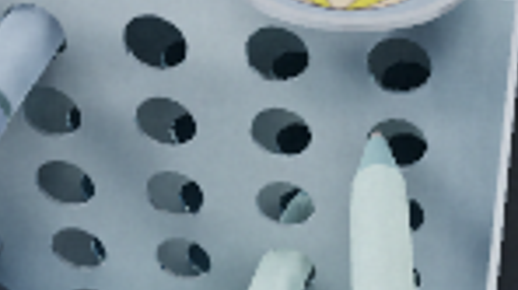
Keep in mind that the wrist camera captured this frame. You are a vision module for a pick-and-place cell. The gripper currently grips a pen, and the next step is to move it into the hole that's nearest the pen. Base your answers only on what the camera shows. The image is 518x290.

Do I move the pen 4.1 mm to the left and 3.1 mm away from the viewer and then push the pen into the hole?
No. That move goes the wrong way. Swing the pen's back end 8 deg to the left and 2 deg toward the viewer, pivoting on its leading end. Shift the pen 4.1 mm to the right and 3.1 mm away from the viewer. Then push it straight in.
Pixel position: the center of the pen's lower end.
(376, 136)
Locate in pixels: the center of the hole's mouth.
(397, 144)
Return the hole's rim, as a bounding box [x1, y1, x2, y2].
[366, 118, 428, 169]
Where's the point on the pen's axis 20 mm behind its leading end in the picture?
(379, 208)
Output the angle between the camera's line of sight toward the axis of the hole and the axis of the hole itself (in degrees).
36
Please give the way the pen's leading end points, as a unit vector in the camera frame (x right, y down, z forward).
[-0.07, -0.76, 0.65]
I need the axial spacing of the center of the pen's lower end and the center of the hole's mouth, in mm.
2.8
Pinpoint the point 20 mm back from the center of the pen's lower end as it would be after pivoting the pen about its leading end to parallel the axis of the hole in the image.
(364, 203)
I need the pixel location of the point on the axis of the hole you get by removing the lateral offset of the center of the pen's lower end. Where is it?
(395, 153)
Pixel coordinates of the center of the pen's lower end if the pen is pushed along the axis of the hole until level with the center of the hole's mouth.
(378, 127)
